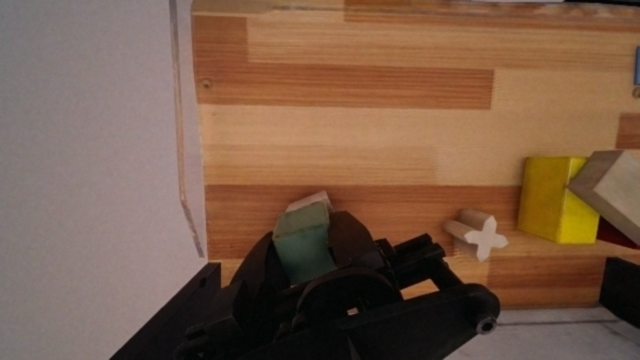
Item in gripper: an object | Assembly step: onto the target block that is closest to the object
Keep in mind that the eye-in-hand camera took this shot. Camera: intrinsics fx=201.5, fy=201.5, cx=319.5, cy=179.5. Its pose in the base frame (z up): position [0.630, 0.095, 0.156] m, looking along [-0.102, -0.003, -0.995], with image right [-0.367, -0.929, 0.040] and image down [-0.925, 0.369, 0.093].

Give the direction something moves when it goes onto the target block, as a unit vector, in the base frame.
[0.00, 0.00, -1.00]

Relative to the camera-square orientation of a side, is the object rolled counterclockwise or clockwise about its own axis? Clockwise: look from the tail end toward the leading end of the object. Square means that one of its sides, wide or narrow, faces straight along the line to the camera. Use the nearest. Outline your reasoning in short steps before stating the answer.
Across its leading end, its midline runs from (286, 234) to (330, 222)
Square to the camera, that would run from (285, 228) to (331, 228)
So it's rolled about 17° counterclockwise
So: Counterclockwise

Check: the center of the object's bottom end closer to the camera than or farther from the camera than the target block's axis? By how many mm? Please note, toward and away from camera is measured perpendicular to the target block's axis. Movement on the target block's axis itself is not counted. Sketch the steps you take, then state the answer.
Leading end at (308, 228), target block at (314, 225)
Gap along the axis ≈ 3.1 mm
Pushed straight on, it lands at (308, 226)
Its miss has a component of 1.0 px farther from the camera
Scale that way ≈ 1.51 px/mm
Offset = 1.0 / 1.51 = 0.7 mm
So: Farther, 0.7 mm

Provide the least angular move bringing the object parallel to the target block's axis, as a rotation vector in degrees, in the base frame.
[3, 8, 0]

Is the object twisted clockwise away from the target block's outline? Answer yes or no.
Yes

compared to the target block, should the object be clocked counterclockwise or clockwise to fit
counterclockwise

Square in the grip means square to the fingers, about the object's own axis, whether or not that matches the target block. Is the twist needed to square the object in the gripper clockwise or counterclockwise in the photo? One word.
counterclockwise

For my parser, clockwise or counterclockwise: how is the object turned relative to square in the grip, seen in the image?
clockwise

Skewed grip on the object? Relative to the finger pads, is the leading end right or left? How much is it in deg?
0 degrees

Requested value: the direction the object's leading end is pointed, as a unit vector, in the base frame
[0.14, -0.05, -0.99]

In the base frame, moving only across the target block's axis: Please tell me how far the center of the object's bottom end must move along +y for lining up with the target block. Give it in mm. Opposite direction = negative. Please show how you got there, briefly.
Move right ≈ 3.5 mm, along [-0.38, -0.93, 0.00]
Move farther from the camera ≈ -0.7 mm, along [-0.93, 0.38, 0.00]
y: 3.5 × -0.93 + -0.7 × 0.38 = -3.5 mm
So: -3.5

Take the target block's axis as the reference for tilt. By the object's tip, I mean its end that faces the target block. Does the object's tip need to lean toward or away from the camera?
It needs to lean away from the camera.

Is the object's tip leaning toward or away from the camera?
It's leaning toward the camera.

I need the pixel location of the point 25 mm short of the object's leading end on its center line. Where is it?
(308, 251)

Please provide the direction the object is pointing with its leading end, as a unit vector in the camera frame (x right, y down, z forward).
[-0.05, -0.24, 0.97]

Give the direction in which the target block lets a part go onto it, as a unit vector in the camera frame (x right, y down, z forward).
[-0.04, -0.09, 0.99]

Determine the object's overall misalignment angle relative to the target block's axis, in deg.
9 degrees
